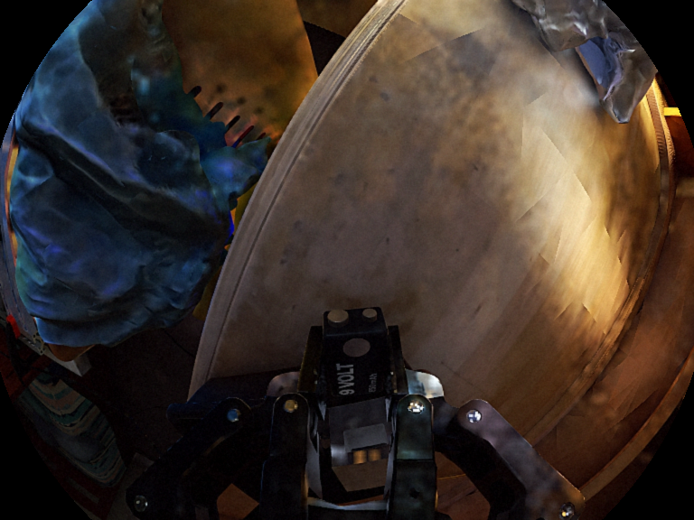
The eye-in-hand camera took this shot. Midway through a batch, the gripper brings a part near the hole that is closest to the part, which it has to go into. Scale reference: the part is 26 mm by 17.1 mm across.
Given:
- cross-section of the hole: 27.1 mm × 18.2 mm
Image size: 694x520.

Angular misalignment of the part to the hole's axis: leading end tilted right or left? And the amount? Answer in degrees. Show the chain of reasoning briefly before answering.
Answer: Leading end at (355, 382)
30 mm back along its center line: (354, 344)
If it were straight, that would be at (345, 339)
The difference has a component of 7.5 px right
At about 2.21 px/mm, that's 7.5 / 2.21 = 3.4 mm
Its rear end leans asin(3.4 / 30) = 7° that way, so its leading end points left
So: 7 degrees left

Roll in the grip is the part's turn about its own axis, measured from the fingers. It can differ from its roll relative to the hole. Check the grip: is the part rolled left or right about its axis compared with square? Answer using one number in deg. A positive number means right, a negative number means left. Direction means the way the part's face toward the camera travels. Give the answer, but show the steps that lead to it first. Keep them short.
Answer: Across its leading end, its midline runs from (331, 384) to (380, 380)
Square in the fingers, that would run from (331, 382) to (380, 382)
So it's rolled about 7° right
So: 7

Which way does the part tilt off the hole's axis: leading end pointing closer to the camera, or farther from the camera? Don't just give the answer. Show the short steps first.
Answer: Leading end at (355, 382)
30 mm back along its center line: (354, 344)
If it were straight, that would be at (345, 339)
The difference has a component of 6.3 px closer to the camera
At about 1.32 px/mm, that's 6.3 / 1.32 = 4.8 mm
Its rear end leans asin(4.8 / 30) = 9° that way, so its leading end points farther from the camera
So: farther

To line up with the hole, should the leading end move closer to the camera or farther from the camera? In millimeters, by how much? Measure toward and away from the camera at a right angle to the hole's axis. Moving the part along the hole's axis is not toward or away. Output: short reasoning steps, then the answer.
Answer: Leading end at (355, 382), hole at (365, 437)
Gap along the axis ≈ 48.7 mm
Pushed straight in, it lands at (367, 429)
Its miss has a component of 7.5 px farther from the camera
Scale that way ≈ 1.23 px/mm
Offset = 7.5 / 1.23 = 6.1 mm
So: 6.1 mm closer

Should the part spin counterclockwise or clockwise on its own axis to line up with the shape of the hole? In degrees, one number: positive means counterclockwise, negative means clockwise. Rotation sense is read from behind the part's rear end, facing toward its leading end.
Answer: 1

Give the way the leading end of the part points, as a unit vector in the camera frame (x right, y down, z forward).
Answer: [0.04, 0.89, 0.45]

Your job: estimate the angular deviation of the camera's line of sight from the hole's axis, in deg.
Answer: 31

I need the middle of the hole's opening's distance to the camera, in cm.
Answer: 17.2 cm
